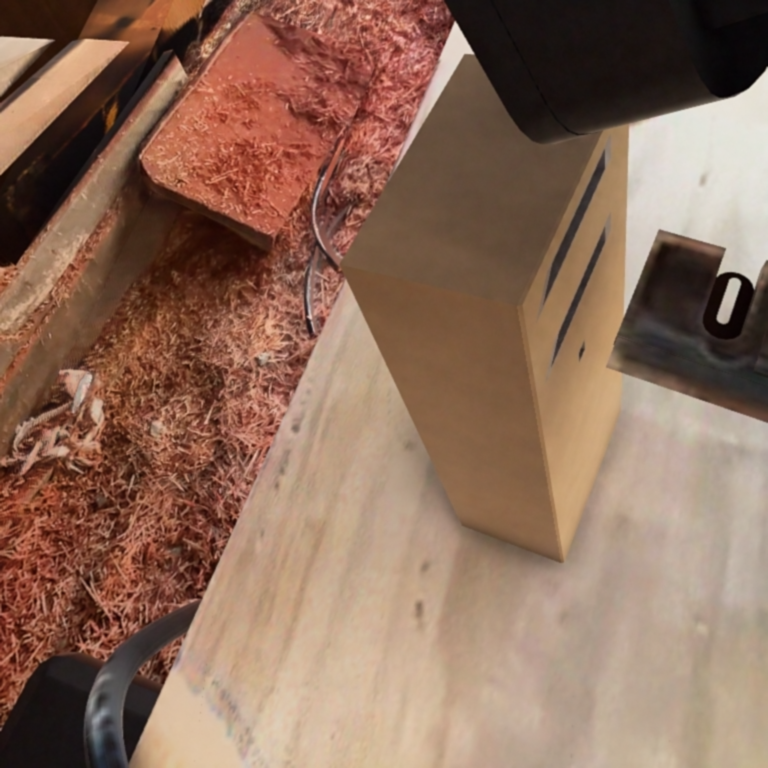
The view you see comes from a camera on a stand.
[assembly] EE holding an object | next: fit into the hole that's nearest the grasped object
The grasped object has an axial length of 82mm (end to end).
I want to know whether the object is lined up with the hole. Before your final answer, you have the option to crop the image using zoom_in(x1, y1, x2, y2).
zoom_in(398, 10, 768, 380)
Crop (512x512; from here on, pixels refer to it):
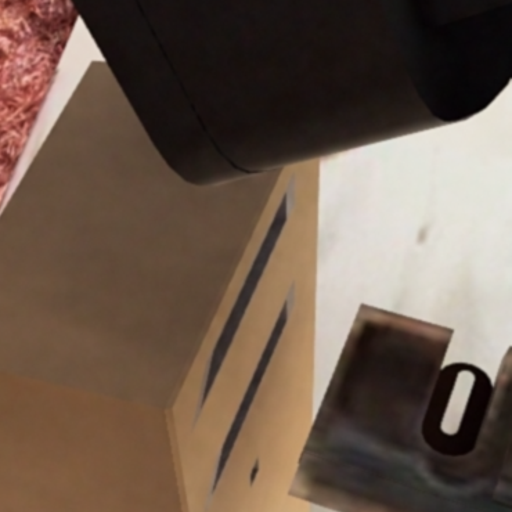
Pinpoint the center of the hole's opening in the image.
[250, 394]
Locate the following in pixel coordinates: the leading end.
[324, 395]
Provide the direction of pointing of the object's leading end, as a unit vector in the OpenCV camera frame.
[-0.90, -0.35, 0.27]
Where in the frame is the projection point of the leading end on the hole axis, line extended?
[323, 410]
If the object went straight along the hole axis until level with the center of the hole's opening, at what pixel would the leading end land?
[249, 379]
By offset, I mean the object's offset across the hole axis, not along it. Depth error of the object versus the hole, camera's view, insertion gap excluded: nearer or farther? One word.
nearer
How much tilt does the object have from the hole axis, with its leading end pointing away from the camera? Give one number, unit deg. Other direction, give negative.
-8
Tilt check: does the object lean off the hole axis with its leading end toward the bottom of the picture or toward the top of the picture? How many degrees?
6 deg up
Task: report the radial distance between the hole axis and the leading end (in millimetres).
2.9
